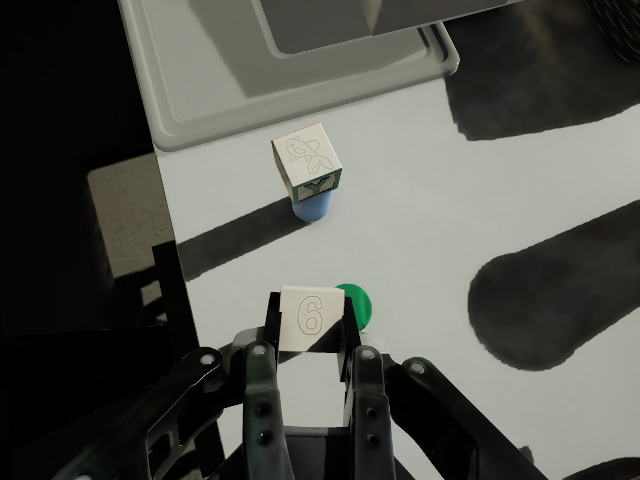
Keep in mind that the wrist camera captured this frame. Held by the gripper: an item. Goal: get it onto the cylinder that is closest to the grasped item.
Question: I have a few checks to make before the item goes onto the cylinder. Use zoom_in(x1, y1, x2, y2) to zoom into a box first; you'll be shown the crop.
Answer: zoom_in(190, 220, 410, 440)
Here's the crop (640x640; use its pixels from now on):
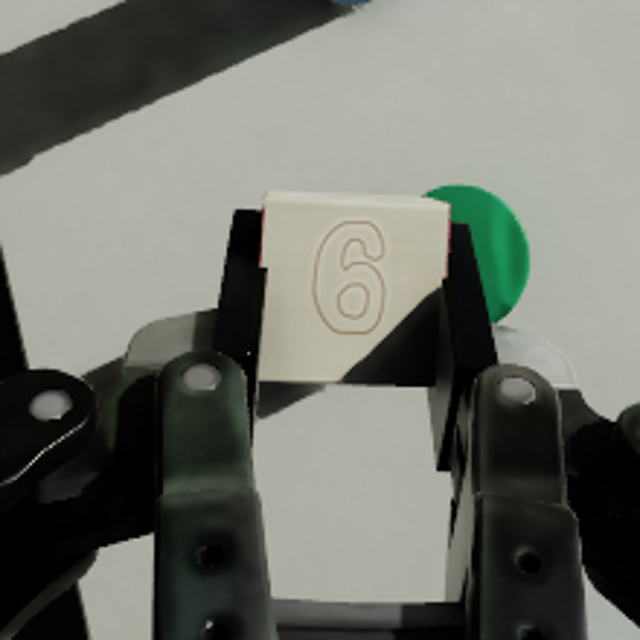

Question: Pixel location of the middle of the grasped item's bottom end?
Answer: (341, 271)

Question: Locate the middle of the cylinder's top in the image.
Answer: (459, 257)

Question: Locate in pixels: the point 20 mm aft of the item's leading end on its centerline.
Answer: (348, 285)

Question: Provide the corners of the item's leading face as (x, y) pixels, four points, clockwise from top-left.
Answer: (264, 189), (424, 196), (418, 352), (255, 347)

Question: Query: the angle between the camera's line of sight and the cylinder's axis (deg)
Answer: 7.0°

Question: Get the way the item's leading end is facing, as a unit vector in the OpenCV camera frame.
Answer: [-0.10, 0.09, 0.99]

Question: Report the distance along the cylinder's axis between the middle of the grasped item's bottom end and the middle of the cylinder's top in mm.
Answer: Unclear from nearly end-on: about 0 to 18 mm. A look from the side would settle it.

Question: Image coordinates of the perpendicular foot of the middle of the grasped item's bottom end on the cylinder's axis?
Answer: (464, 256)

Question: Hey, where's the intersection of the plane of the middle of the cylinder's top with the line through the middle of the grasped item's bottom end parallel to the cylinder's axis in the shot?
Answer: (341, 271)

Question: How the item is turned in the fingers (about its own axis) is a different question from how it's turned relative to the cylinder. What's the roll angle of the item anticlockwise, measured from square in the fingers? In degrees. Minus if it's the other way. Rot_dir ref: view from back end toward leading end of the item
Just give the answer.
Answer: +1.1

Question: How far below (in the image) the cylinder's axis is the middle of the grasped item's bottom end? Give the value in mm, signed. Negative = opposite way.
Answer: +3

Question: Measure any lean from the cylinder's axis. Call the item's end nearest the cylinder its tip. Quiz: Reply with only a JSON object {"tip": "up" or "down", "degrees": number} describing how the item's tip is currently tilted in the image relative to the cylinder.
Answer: {"tip": "up", "degrees": 7.8}

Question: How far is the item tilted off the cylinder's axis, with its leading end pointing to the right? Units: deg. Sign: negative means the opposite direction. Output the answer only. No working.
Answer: -3.4

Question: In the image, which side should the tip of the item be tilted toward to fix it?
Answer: Right
